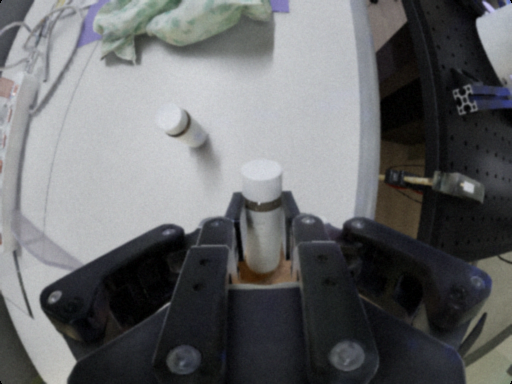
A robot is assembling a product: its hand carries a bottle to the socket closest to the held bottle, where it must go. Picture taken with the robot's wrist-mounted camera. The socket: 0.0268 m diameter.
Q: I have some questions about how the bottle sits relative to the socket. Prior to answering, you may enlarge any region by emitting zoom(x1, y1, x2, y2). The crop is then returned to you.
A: zoom(190, 100, 400, 310)
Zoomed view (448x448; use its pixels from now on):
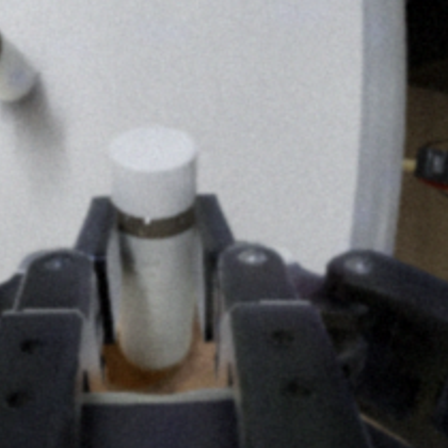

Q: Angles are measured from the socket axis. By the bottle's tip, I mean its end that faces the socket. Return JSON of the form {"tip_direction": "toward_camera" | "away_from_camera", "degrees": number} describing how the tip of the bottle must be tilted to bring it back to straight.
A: {"tip_direction": "toward_camera", "degrees": 5}

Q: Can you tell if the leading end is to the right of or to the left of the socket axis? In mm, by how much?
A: 7.5 mm right

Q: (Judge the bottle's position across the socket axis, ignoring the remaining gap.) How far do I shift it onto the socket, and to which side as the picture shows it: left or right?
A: 7.5 mm to the left

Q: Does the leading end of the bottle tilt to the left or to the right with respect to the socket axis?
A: Right

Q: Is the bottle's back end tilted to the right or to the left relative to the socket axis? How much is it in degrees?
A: 2° left

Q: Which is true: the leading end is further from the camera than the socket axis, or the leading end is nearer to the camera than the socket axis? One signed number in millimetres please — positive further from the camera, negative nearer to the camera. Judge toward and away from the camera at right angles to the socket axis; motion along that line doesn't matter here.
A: +3.9

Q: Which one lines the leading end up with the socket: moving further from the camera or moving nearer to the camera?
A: Nearer

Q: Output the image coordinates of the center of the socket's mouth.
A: [133, 357]

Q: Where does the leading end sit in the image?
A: [155, 345]

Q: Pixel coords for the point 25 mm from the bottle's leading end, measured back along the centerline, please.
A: [155, 297]

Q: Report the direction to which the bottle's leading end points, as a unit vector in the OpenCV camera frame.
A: [0.03, 0.81, 0.59]

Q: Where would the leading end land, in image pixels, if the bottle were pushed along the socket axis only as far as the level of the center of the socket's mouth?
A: [155, 349]
